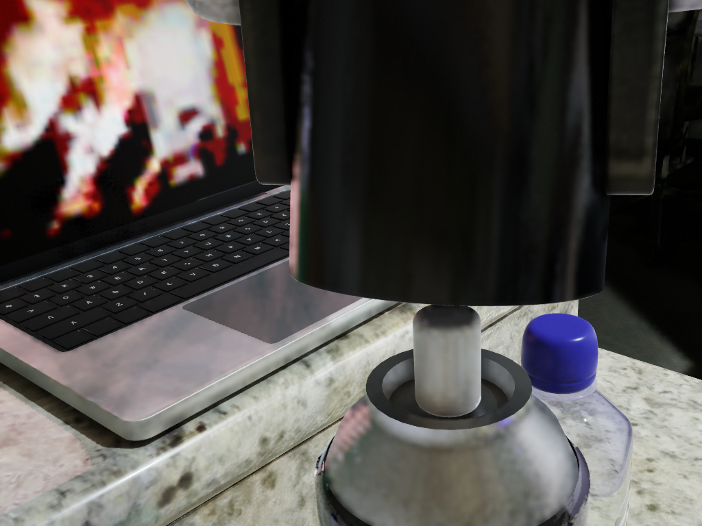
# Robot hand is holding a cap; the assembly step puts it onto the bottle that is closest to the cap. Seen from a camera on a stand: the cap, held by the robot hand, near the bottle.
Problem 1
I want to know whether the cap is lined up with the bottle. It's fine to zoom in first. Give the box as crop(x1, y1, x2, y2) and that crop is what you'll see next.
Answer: crop(240, 0, 670, 430)
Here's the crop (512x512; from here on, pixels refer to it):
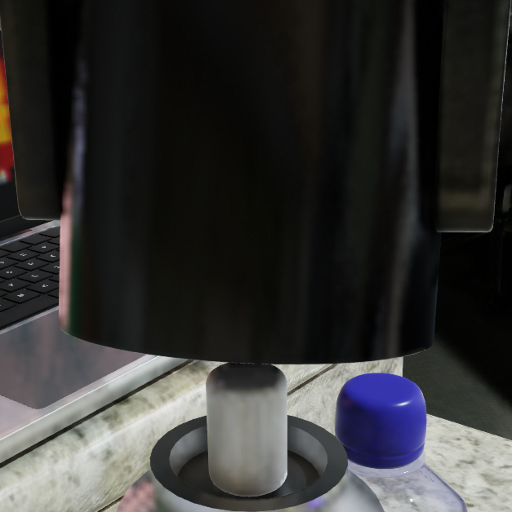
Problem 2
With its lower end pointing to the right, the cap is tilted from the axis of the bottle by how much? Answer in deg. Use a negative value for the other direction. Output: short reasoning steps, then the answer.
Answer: Lower end at (242, 328)
30 mm back along its center line: (252, 111)
If it were straight, that would be at (238, 114)
The difference has a component of 13.8 px to the right
At about 7.6 px/mm, that's 13.8 / 7.6 = 1.8 mm
Its upper end leans asin(1.8 / 30) = 3° that way, so its lower end points to the left
So: -3
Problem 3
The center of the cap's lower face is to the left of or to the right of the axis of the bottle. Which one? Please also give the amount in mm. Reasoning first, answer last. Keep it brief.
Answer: Lower end at (242, 328), bottle at (246, 374)
Gap along the axis ≈ 9.0 mm
Pushed straight on, it lands at (243, 385)
Its miss has a component of 3.5 px to the left
Scale that way ≈ 6.91 px/mm
Offset = 3.5 / 6.91 = 0.5 mm
So: left, 0.5 mm
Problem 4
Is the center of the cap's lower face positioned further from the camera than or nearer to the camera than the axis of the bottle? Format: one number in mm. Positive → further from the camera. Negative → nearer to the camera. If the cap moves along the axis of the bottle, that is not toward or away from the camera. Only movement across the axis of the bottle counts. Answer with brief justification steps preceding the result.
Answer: Lower end at (242, 328), bottle at (246, 374)
Gap along the axis ≈ 9.0 mm
Pushed straight on, it lands at (243, 385)
Its miss has a component of 11.4 px nearer to the camera
Scale that way ≈ 3.02 px/mm
Offset = 11.4 / 3.02 = 3.8 mm
So: -3.8
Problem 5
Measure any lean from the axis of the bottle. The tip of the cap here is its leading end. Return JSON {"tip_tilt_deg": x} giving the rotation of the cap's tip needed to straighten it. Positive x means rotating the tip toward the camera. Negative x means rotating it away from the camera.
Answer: {"tip_tilt_deg": -14}
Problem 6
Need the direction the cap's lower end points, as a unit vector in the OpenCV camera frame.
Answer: [-0.03, 0.99, 0.15]
